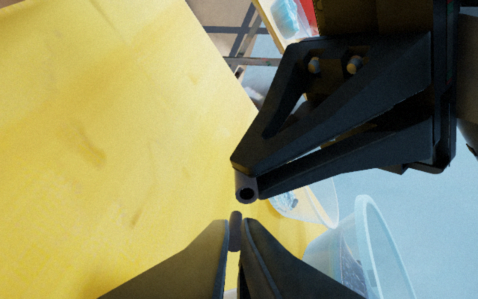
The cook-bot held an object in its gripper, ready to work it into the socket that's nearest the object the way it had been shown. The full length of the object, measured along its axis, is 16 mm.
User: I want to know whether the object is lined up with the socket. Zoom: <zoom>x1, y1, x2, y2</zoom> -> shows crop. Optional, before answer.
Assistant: <zoom>180, 180, 280, 280</zoom>
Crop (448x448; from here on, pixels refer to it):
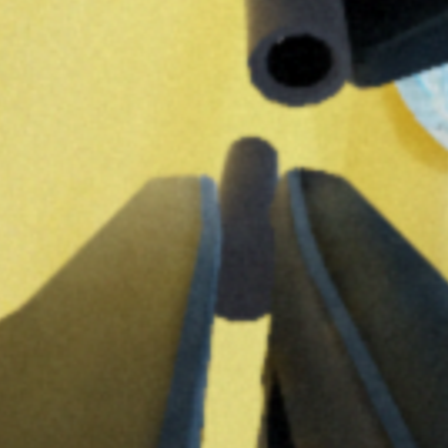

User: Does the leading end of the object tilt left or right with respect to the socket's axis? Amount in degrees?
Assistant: right, 4 degrees

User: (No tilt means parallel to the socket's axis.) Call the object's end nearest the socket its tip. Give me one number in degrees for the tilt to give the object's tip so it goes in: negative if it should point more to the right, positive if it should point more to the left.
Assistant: +4°

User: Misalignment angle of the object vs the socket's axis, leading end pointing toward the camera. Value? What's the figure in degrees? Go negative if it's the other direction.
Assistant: -9

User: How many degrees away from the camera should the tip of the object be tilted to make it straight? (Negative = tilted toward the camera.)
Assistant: -9°

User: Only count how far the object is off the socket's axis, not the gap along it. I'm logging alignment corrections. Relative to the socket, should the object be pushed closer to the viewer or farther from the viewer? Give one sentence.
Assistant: It should be pushed closer to the viewer.

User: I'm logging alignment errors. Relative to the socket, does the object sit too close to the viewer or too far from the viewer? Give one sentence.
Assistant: It sits too far from the viewer.

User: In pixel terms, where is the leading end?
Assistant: [251, 159]

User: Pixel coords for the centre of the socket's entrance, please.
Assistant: [300, 66]

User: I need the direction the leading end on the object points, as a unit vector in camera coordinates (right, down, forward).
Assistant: [0.05, -0.35, 0.94]

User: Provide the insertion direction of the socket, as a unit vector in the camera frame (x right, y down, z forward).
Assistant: [-0.02, -0.48, 0.88]

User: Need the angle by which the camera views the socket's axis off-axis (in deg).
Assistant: 38 degrees

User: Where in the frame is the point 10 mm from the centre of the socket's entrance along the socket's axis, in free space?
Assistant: [306, 150]

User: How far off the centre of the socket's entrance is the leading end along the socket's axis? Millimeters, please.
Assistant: 1.4 mm

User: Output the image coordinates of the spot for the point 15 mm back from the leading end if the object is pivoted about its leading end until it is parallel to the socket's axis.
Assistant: [254, 300]
